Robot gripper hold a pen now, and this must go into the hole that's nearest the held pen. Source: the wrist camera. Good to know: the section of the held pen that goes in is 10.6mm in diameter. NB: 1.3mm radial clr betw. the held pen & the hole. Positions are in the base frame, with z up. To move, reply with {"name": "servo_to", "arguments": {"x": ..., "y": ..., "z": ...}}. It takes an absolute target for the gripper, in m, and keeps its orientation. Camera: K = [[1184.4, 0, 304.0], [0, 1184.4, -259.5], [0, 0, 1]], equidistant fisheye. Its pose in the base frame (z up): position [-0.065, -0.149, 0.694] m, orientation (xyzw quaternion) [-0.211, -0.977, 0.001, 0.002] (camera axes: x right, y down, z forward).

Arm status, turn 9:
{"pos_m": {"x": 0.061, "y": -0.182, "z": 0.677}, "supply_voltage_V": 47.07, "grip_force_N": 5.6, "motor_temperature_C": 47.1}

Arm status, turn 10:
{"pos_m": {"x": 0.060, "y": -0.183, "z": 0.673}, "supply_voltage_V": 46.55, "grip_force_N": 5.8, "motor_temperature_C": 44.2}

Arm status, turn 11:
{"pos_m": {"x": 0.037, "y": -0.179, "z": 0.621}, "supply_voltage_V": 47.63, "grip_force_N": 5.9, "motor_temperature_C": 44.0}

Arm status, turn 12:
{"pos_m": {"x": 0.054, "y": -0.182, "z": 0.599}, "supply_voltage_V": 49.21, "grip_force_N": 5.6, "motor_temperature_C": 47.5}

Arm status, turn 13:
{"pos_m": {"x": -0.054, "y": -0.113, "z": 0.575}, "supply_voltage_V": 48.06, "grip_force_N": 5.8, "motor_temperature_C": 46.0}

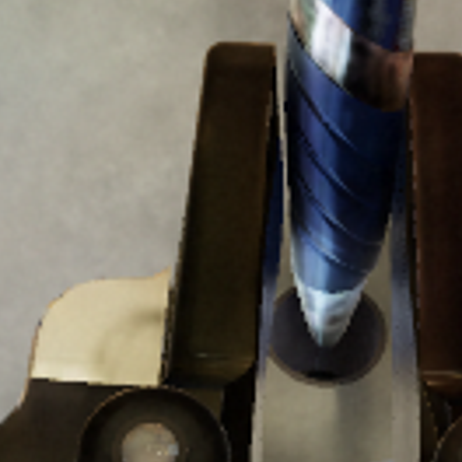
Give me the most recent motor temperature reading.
46.0 C
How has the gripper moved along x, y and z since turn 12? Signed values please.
{"x": -0.108, "y": 0.069, "z": -0.024}
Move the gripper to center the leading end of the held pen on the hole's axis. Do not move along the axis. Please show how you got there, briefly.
Now at {"x": -0.054, "y": -0.113, "z": 0.575}
Move by {"x": 0.000, "y": -0.001, "z": -0.001}
x: -0.054 + 0.000 = -0.054
y: -0.113 - 0.001 = -0.114
z: 0.575 - 0.001 = 0.574
Answer: {"name": "servo_to", "arguments": {"x": -0.054, "y": -0.114, "z": 0.574}}
